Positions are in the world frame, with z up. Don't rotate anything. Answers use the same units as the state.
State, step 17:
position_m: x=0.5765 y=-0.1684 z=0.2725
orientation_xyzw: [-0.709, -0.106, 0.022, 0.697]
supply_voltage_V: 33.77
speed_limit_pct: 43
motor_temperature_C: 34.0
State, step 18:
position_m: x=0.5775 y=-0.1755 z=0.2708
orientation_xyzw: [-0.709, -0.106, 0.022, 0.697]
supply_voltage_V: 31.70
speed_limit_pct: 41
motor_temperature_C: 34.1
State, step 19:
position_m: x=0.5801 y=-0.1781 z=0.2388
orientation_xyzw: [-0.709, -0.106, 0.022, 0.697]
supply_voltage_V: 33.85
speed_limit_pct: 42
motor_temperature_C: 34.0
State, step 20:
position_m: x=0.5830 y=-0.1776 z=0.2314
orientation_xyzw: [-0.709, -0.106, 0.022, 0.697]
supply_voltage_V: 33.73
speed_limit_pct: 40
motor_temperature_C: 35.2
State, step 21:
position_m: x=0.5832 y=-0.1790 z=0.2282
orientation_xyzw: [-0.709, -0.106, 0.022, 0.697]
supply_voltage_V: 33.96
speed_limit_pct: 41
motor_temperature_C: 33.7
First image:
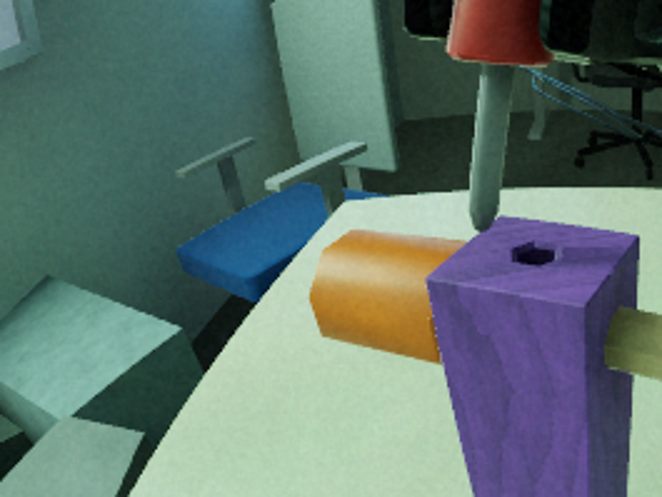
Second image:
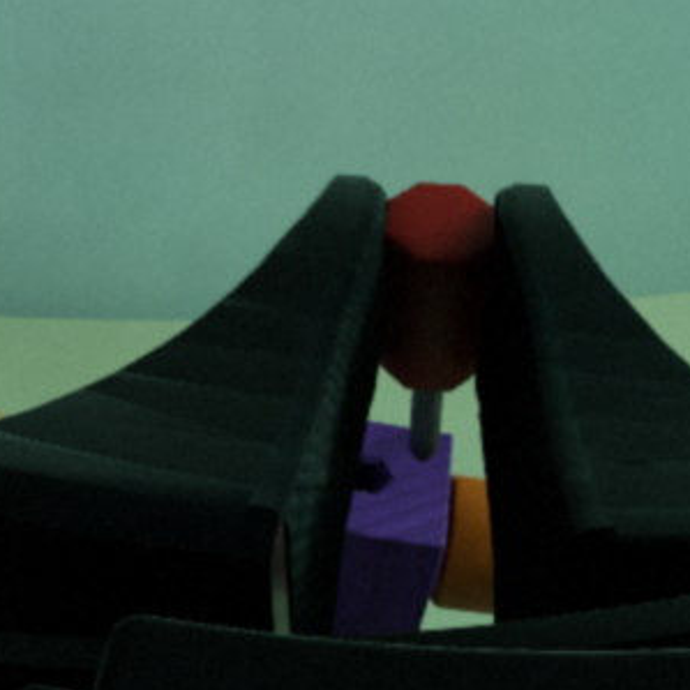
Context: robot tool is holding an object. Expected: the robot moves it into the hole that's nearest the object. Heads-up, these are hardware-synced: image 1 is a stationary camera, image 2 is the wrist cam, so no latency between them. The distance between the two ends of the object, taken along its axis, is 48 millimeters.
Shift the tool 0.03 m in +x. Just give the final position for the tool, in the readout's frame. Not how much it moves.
x=0.6132 y=-0.1790 z=0.2282
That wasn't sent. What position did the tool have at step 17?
x=0.5765 y=-0.1684 z=0.2725
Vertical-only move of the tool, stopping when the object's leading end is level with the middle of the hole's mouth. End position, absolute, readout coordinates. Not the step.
x=0.5832 y=-0.1790 z=0.2247
